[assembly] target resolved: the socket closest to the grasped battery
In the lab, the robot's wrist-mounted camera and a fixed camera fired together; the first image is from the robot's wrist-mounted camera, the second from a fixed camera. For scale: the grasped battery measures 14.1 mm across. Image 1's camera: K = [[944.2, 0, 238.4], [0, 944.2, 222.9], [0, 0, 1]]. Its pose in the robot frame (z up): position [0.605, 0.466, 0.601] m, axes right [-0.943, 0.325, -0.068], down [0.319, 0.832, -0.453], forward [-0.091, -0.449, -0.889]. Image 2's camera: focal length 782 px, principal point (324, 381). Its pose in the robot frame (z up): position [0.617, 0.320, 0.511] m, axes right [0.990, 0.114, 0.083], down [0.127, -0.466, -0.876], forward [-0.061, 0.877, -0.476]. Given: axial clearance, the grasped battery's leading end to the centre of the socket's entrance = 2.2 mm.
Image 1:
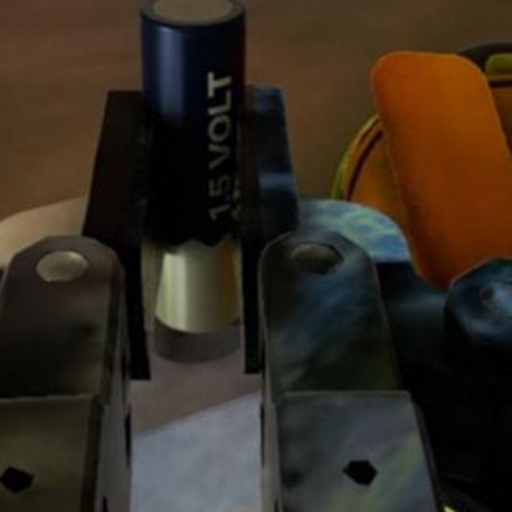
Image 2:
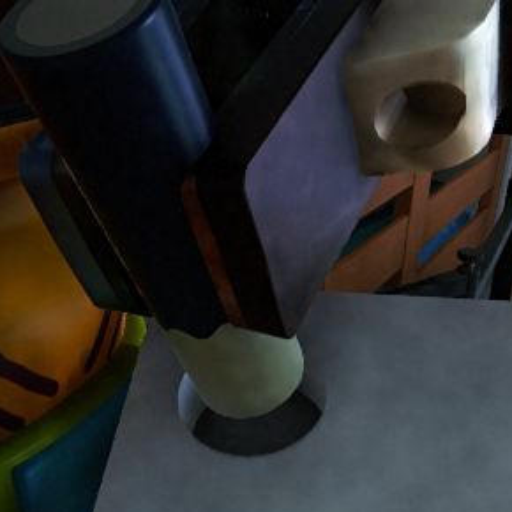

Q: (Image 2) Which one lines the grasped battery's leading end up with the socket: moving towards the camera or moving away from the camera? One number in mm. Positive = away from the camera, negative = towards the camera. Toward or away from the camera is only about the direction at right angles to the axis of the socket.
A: 0
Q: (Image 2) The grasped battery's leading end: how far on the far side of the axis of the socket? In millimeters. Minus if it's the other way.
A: 0
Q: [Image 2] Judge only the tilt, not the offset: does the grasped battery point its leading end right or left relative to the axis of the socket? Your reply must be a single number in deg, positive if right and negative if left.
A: 11
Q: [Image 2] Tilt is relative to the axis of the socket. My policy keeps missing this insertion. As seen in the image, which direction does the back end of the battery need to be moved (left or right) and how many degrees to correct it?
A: Right, 11 degrees
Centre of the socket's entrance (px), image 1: (201, 318)
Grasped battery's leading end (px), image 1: (198, 311)
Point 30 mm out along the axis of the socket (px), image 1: (163, 166)
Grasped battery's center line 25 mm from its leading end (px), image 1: (195, 175)
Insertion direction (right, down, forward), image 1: [0.16, 0.78, 0.61]
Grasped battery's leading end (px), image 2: (253, 378)
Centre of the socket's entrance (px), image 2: (252, 392)
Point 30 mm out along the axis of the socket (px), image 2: (224, 217)
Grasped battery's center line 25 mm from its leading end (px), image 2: (187, 240)
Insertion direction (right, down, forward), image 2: [0.02, 0.60, 0.80]
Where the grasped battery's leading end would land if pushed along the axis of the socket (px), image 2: (255, 388)
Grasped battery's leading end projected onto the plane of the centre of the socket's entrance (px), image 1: (200, 321)
